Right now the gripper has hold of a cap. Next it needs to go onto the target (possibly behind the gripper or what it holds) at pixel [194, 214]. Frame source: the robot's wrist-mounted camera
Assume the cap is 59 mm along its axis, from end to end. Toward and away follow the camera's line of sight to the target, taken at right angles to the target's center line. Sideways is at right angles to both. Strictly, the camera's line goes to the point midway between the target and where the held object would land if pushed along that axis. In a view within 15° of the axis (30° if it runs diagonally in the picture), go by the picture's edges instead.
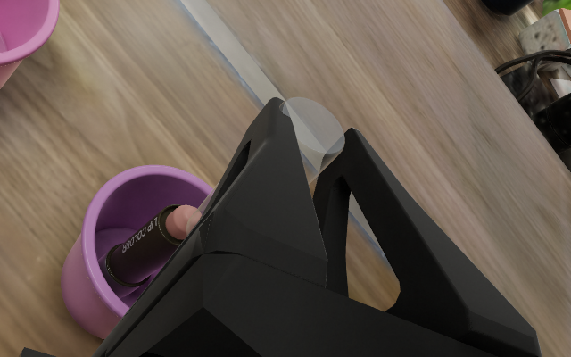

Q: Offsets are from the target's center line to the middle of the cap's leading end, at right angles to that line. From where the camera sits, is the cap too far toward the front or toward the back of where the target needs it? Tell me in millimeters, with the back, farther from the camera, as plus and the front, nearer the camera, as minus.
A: +0.9 mm

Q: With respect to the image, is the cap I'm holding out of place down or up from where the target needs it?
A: down

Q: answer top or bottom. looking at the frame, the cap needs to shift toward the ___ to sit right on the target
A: top

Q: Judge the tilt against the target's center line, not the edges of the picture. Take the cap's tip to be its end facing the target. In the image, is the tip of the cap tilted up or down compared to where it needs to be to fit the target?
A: down

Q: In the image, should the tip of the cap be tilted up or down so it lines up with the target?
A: up
